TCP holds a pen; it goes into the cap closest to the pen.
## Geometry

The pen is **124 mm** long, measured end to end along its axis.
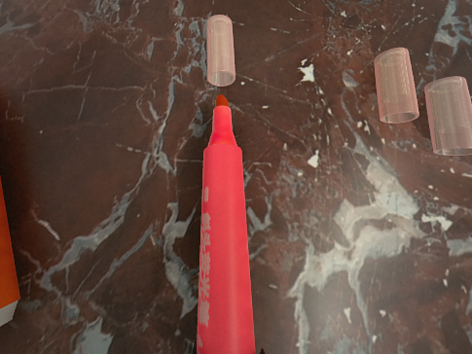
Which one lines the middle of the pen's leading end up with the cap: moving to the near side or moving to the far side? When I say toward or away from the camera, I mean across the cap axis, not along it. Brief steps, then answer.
Leading end at (221, 97), cap at (221, 79)
Gap along the axis ≈ 15.0 mm
Pushed straight in, it lands at (220, 69)
Its miss has a component of 9.8 px to the near side
Scale that way ≈ 1.2 px/mm
Offset = 9.8 / 1.2 = 8.2 mm
Answer: Far side
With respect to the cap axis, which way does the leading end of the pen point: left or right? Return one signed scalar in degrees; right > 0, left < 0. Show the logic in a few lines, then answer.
Leading end at (221, 97)
50 mm back along its center line: (223, 217)
If it were straight, that would be at (226, 217)
The difference has a component of 2.2 px left
At about 2.83 px/mm, that's 2.2 / 2.83 = 0.8 mm
Its back end leans asin(0.8 / 50) = 1° that way, so its leading end points right
Answer: 1
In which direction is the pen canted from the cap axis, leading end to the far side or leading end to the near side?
Far side
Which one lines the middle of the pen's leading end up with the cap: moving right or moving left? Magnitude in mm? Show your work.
Leading end at (221, 97), cap at (221, 79)
Gap along the axis ≈ 15.0 mm
Pushed straight in, it lands at (220, 69)
Its miss has a component of 0.4 px left
Scale that way ≈ 2.02 px/mm
Offset = 0.4 / 2.02 = 0.2 mm
Answer: Right, 0.2 mm
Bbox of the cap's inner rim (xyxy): [210, 72, 232, 85]
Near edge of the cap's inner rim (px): (221, 72)
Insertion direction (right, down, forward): [-0.04, -0.95, 0.30]
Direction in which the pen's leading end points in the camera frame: [-0.03, -0.88, 0.46]
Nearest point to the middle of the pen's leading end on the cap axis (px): (222, 105)
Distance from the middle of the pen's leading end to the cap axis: 8.1 mm
